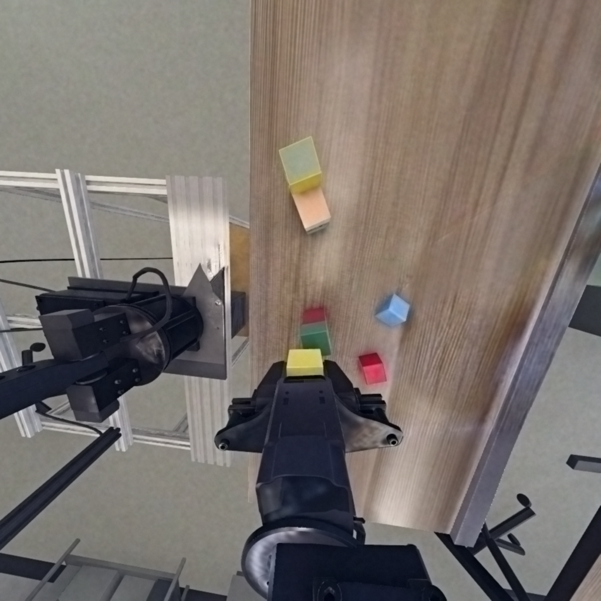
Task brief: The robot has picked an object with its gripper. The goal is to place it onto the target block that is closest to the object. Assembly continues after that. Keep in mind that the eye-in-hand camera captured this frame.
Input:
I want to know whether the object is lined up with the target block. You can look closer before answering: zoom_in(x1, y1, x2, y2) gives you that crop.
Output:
zoom_in(250, 320, 350, 420)
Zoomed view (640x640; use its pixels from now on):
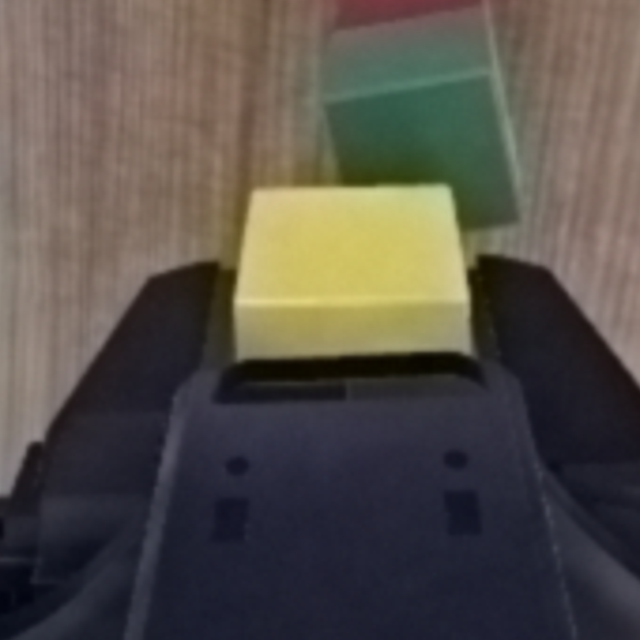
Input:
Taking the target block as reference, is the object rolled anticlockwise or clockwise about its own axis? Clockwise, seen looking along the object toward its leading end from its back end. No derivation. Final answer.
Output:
Clockwise
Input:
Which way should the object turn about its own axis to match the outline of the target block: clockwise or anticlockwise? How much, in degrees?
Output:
11° anticlockwise
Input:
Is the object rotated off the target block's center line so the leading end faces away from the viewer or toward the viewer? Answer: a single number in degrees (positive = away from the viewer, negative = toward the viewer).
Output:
2
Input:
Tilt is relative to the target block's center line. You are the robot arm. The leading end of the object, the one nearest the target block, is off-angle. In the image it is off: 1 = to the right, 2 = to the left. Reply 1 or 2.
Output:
2
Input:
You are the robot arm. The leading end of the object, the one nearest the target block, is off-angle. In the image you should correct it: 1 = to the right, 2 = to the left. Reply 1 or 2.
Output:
1
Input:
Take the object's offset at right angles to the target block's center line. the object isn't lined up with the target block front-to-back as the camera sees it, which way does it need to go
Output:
forward, toward the camera
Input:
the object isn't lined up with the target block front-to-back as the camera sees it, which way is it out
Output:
back, away from the camera
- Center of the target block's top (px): x=422, y=163
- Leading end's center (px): x=353, y=275
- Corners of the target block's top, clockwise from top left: x=314, y=97, x=494, y=66, x=527, y=228, x=353, y=255
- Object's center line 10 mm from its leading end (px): x=353, y=312
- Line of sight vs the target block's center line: 27°
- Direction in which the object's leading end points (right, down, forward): [0.02, -0.21, 0.98]
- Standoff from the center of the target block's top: 23.9 mm
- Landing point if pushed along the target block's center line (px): x=362, y=195
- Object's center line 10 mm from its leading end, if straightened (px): x=349, y=314
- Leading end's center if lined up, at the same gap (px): x=421, y=240
